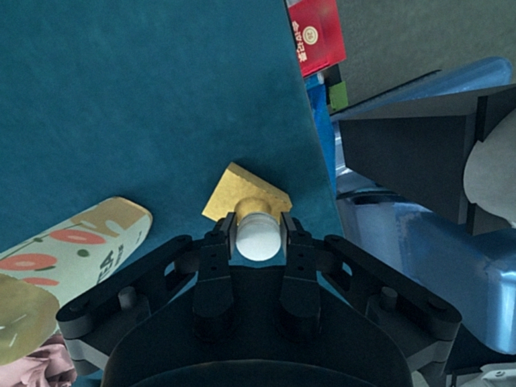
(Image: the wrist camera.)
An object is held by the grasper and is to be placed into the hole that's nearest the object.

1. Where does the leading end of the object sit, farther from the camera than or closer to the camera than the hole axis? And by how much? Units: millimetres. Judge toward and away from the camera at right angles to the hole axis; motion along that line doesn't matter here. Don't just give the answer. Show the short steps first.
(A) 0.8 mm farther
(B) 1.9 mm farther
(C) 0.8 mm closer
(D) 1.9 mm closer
Leading end at [258, 230], hole at [252, 213]
Gap along the axis ≈ 35.3 mm
Pushed straight in, it lands at [258, 212]
Its miss has a component of 1.6 px closer to the camera
Scale that way ≈ 0.83 px/mm
Offset = 1.6 / 0.83 = 1.9 mm
Answer: D

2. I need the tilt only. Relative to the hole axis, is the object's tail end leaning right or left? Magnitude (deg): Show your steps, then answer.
Leading end at [258, 230]
10 mm back along its center line: [258, 236]
If it were straight, that would be at [258, 236]
The difference has a component of 0.1 px right
At about 1.19 px/mm, that's 0.1 / 1.19 = 0.1 mm
Its tail end leans asin(0.1 / 10) = 1° that way, so its leading end points left
Answer: 1 deg right

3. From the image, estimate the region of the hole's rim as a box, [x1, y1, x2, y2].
[233, 195, 271, 230]

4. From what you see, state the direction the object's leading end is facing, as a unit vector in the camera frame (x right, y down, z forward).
[0.00, -0.36, 0.93]
